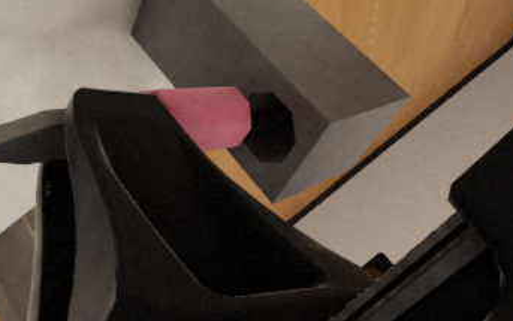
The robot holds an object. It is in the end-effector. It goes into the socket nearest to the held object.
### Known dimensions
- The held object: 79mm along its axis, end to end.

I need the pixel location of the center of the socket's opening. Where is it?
[265, 128]
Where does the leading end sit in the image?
[229, 116]
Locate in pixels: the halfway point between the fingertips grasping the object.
[94, 130]
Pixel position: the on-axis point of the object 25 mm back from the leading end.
[173, 122]
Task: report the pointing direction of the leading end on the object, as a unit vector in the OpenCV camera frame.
[0.66, -0.11, 0.74]
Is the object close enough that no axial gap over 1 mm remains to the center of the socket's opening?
No
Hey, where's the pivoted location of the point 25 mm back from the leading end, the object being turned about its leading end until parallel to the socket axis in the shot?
[168, 132]
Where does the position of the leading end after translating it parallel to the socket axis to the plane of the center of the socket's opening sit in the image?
[254, 109]
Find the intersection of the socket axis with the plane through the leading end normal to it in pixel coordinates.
[241, 135]
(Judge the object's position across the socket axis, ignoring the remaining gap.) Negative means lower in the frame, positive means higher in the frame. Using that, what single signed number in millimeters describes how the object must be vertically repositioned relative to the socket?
-7.0 mm
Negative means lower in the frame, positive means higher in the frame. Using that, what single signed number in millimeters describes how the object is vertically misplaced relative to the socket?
+7.0 mm
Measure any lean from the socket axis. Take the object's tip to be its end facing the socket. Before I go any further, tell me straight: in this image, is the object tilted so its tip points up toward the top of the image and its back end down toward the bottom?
No
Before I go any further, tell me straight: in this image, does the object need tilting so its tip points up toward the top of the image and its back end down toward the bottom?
Yes
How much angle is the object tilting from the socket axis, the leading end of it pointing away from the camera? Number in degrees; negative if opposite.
+7
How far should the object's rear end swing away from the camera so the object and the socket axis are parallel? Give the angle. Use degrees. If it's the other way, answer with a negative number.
+7
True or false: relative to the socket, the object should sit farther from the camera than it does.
False
